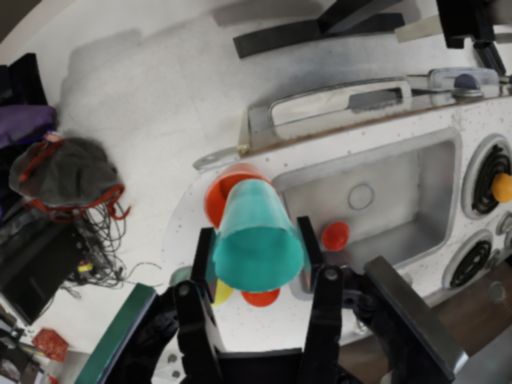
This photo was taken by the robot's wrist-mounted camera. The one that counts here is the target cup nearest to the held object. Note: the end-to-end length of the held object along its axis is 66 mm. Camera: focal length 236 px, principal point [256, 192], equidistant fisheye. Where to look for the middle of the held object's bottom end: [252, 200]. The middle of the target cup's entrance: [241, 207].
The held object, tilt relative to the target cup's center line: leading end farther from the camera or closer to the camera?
Closer
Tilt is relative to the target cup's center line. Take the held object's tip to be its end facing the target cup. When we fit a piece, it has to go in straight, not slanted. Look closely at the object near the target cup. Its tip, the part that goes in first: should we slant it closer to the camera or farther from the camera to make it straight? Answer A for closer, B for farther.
B
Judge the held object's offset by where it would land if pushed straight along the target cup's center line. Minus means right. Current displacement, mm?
-8 mm
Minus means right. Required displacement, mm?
8 mm
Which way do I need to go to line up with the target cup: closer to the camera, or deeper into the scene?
Deeper into the scene.
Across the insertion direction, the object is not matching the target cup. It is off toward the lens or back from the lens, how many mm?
Toward the lens, 6 mm.
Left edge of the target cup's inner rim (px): [206, 208]
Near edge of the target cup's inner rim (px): [240, 173]
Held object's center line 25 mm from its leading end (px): [254, 219]
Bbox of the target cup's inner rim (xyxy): [206, 174, 277, 236]
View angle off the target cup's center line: 28°
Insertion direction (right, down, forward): [-0.04, -0.41, 0.91]
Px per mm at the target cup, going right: 1.3
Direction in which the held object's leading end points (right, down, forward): [-0.06, -0.45, 0.89]
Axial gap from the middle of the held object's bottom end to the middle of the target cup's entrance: 1 mm
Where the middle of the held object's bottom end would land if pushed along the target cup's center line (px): [252, 200]
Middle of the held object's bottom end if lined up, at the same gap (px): [241, 208]
